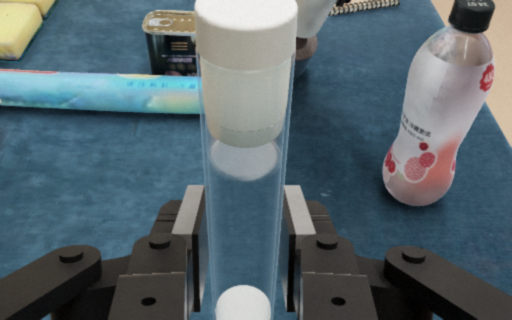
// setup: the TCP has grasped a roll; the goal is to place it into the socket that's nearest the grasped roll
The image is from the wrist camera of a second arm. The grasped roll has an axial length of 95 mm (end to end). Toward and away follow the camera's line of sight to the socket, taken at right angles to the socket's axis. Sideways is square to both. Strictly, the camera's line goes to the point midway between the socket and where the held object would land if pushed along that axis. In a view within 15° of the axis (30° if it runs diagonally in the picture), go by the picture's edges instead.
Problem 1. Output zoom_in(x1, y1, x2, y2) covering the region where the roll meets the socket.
zoom_in(240, 0, 340, 100)
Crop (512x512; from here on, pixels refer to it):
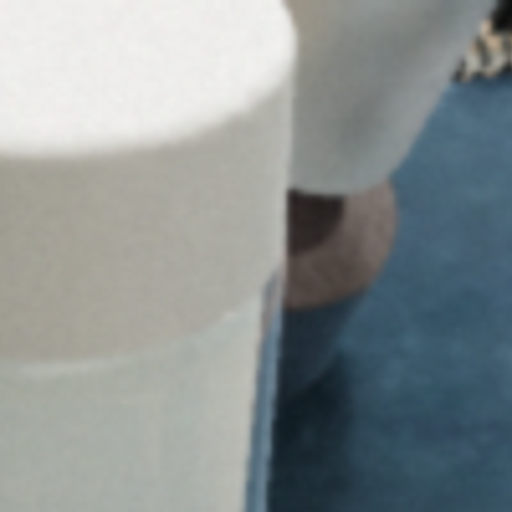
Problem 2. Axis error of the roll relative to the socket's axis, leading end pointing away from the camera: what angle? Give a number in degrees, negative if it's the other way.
7
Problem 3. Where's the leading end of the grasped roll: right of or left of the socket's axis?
right
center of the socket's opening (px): [251, 180]
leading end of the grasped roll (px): [317, 115]
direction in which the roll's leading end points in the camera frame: [-0.23, 0.33, 0.92]
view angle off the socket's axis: 45 degrees
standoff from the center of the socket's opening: 30 mm
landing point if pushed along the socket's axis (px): [276, 194]
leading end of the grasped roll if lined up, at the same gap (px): [291, 100]
